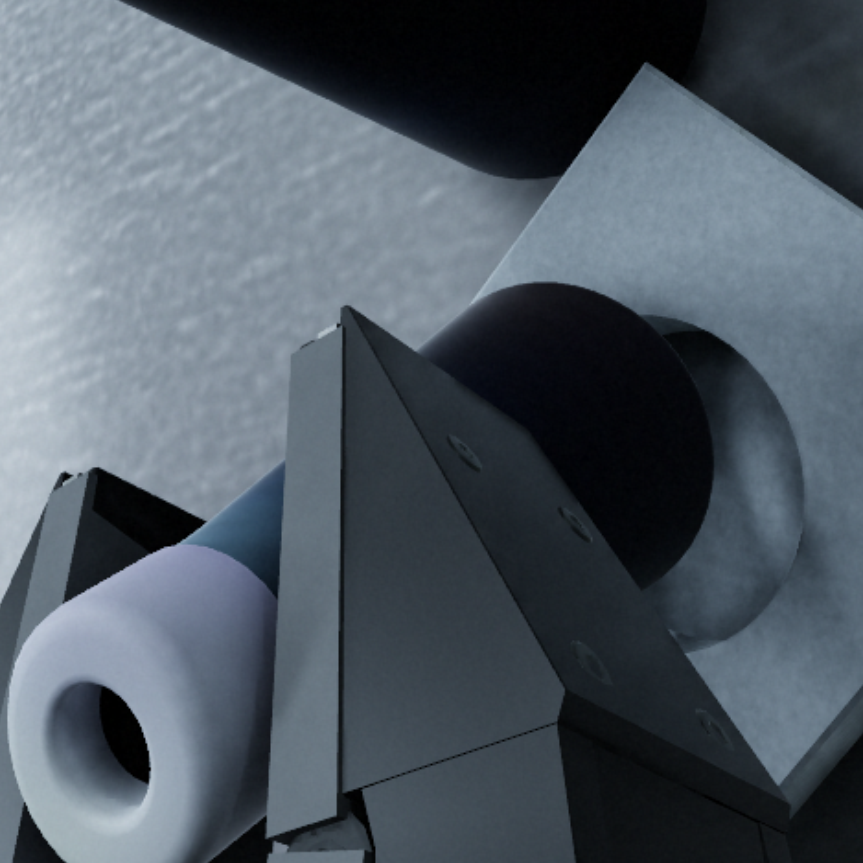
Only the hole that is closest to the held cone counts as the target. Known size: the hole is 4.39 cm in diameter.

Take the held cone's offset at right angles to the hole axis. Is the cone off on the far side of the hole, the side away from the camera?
Yes
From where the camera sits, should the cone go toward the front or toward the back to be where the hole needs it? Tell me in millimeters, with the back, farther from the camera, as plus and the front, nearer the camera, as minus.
-9 mm
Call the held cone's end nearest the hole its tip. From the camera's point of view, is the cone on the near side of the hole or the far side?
The far side.
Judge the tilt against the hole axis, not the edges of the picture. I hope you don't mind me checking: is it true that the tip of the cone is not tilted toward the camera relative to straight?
Yes
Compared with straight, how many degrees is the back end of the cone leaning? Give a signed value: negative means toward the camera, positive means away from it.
-7°
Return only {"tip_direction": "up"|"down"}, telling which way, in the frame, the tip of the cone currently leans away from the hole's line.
{"tip_direction": "up"}
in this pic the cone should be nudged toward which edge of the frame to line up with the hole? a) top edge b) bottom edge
b
